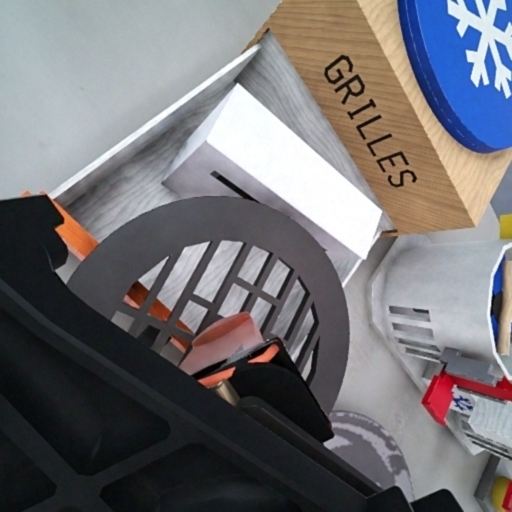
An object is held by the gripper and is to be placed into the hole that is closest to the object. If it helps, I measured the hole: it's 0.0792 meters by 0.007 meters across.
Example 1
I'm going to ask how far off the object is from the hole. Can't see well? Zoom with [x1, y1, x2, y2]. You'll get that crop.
[170, 80, 440, 350]
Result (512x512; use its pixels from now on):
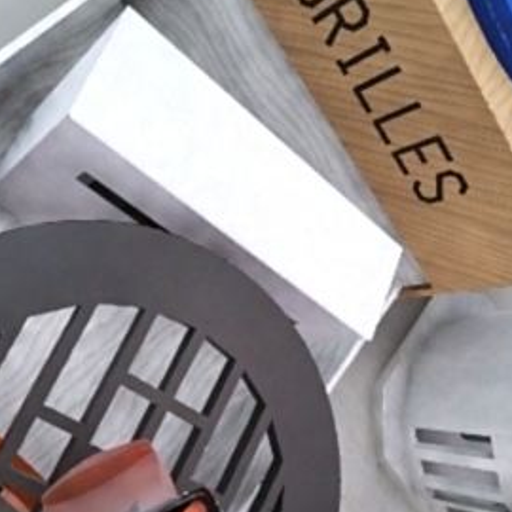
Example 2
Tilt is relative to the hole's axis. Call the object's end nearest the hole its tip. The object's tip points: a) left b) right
b
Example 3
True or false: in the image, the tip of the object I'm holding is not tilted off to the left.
True
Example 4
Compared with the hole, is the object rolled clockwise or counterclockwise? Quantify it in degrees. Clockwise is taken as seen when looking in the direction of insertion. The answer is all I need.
Counterclockwise, 3.1 deg
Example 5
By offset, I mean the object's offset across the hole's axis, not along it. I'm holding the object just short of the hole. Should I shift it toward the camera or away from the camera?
I should shift it away from the camera.
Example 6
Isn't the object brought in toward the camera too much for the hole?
Yes
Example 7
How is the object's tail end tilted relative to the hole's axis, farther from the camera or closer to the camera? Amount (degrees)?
Farther, 5.7 deg
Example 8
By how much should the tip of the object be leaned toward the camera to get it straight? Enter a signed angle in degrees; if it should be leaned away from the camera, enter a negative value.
-5.7°
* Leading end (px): [230, 266]
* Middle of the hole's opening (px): [196, 257]
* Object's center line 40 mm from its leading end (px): [164, 396]
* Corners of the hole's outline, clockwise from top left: [86, 185], [95, 179], [291, 318], [277, 319]
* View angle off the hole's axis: 66.6 deg
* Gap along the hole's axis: 6.8 mm
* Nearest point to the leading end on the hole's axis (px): [187, 275]
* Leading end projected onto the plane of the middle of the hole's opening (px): [239, 245]
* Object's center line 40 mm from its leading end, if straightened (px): [173, 398]
